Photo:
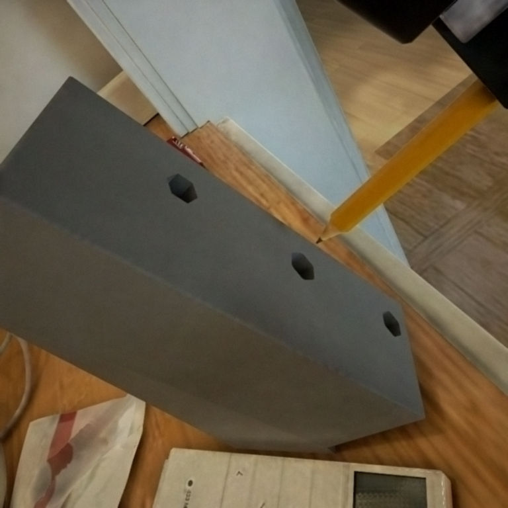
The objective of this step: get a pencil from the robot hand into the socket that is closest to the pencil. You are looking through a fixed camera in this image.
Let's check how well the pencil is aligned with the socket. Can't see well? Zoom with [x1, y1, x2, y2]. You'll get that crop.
[210, 160, 390, 340]
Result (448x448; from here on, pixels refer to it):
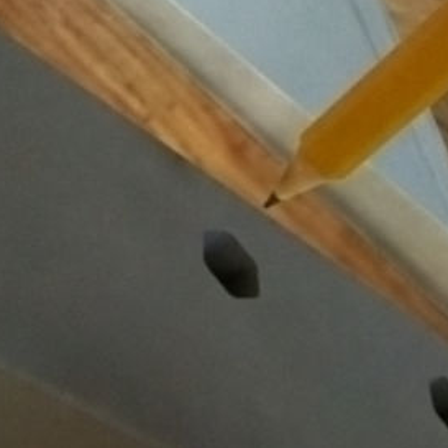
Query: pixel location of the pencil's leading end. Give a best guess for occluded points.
(265, 207)
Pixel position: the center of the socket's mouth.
(231, 264)
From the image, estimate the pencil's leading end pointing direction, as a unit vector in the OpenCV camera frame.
[-0.53, 0.54, 0.66]
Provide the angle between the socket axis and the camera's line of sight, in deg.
59°
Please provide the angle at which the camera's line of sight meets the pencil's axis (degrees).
56°
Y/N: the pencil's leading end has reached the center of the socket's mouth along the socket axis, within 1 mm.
no
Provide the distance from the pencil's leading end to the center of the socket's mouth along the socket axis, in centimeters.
1.0 cm
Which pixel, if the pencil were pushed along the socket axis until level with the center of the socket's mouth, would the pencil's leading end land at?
(214, 242)
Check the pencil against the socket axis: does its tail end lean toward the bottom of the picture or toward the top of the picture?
up
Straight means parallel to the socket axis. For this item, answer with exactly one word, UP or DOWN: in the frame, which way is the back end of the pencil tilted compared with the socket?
UP
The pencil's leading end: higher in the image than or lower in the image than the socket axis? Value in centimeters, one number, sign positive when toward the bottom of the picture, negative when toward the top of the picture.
-0.4
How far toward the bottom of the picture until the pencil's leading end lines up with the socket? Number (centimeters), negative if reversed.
0.4
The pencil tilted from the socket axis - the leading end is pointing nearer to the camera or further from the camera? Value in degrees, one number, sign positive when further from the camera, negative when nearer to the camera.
6
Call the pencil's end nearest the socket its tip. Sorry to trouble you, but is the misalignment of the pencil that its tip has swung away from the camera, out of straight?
Yes
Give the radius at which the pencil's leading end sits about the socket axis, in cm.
0.4 cm
